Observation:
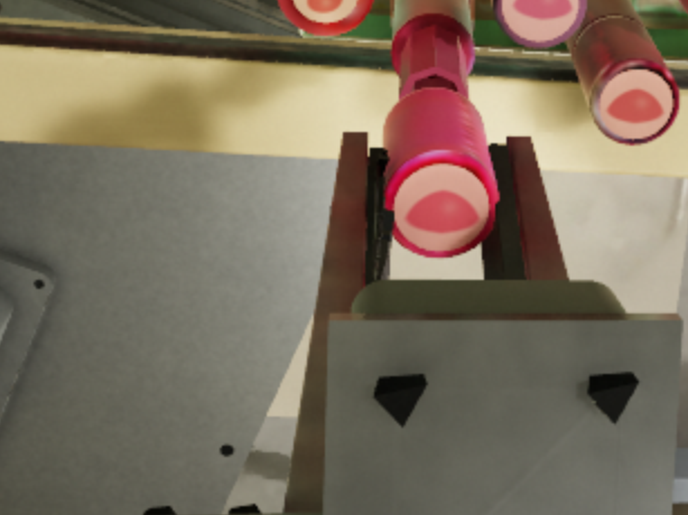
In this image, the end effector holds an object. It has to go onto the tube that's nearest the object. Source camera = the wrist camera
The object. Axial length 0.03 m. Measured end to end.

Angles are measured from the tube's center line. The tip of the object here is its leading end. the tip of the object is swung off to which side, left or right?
left

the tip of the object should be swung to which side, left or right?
right

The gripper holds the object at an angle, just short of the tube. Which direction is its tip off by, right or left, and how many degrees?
Left, 2 degrees

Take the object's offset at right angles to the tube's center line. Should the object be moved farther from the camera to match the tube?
Yes
